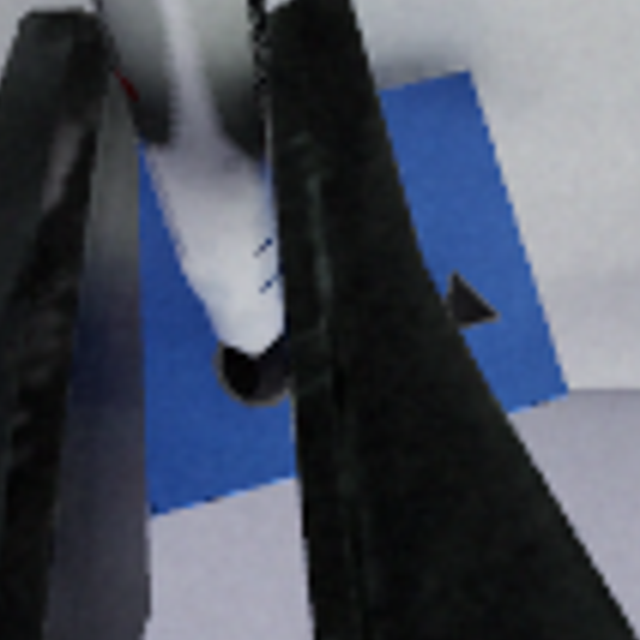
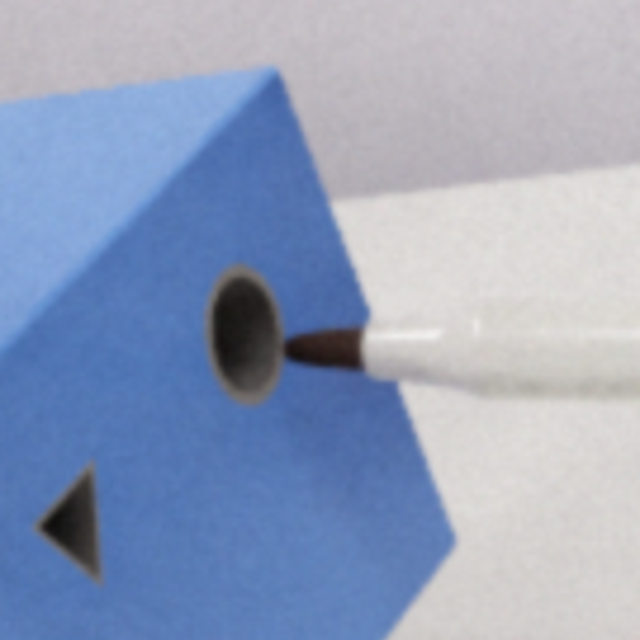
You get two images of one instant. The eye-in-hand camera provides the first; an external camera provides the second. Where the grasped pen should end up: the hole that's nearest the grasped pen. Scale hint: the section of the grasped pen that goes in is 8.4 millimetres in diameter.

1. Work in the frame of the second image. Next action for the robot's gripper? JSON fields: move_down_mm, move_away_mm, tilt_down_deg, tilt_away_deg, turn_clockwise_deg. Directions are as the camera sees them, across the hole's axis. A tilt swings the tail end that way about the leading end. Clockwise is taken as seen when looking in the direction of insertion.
{"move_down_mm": -1.3, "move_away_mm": -1.1, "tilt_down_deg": -5, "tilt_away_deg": -15, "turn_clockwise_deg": 0}
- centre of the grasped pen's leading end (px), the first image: (255, 349)
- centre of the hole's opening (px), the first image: (258, 363)
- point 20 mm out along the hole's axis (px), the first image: (292, 347)
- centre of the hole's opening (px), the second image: (245, 335)
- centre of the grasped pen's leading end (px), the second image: (283, 349)
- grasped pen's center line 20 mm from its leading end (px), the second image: (540, 347)
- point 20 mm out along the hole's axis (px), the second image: (473, 311)
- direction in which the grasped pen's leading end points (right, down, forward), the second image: [-0.98, 0.01, 0.21]
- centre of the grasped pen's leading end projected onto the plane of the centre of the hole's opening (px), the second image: (254, 352)
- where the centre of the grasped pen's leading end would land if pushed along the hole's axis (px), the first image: (251, 351)
